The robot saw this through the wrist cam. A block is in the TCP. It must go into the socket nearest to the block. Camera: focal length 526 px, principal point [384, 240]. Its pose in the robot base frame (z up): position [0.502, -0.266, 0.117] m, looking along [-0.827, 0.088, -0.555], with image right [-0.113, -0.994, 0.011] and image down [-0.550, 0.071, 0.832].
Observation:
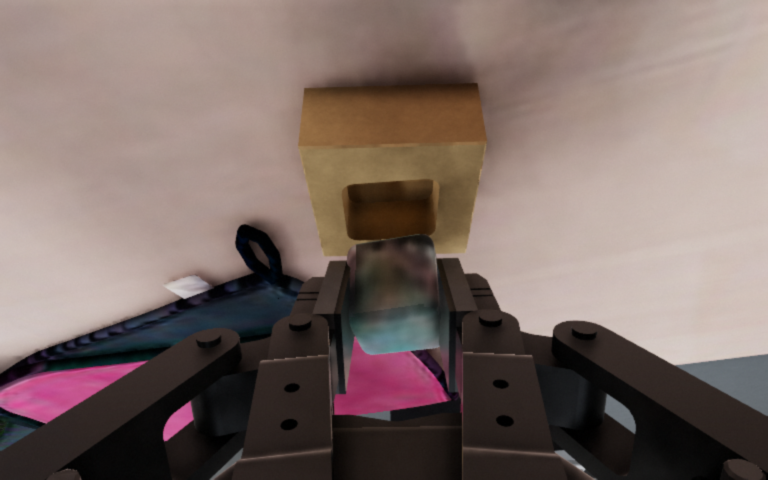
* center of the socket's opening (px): [390, 212]
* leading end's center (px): [395, 259]
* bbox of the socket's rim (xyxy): [339, 178, 440, 240]
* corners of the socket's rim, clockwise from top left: [339, 181], [440, 178], [434, 238], [348, 240]
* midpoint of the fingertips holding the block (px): [394, 298]
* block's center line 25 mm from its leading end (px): [396, 333]
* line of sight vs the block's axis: 55°
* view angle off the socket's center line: 53°
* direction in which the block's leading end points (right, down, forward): [-0.01, -0.80, 0.60]
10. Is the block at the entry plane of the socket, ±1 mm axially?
no
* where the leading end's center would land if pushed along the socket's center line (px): [394, 232]
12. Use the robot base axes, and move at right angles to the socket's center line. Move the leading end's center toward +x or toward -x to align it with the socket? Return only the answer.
+x
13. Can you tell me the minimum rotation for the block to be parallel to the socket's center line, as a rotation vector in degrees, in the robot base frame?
[0, -3, 0]
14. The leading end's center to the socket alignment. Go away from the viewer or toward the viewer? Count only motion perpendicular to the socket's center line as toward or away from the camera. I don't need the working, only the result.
toward
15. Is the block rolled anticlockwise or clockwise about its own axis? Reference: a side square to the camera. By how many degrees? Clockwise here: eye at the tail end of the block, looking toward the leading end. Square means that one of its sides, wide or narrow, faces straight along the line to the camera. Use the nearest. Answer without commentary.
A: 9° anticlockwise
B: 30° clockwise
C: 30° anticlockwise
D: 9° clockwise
A
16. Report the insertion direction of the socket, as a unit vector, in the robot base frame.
[0.00, 0.00, -1.00]
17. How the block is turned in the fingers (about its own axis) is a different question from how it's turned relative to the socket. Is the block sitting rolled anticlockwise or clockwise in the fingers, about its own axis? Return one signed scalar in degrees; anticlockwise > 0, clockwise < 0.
9
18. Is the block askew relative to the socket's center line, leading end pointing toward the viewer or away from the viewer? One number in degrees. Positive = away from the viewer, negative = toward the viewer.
3
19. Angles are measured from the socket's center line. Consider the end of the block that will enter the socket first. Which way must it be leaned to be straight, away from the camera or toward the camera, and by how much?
Toward the camera, 3°
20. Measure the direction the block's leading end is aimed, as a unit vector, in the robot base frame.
[-0.05, 0.00, -1.00]
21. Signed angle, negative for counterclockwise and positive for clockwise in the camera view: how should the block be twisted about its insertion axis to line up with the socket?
9°
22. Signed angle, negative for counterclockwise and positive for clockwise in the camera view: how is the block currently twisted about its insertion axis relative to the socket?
-9°
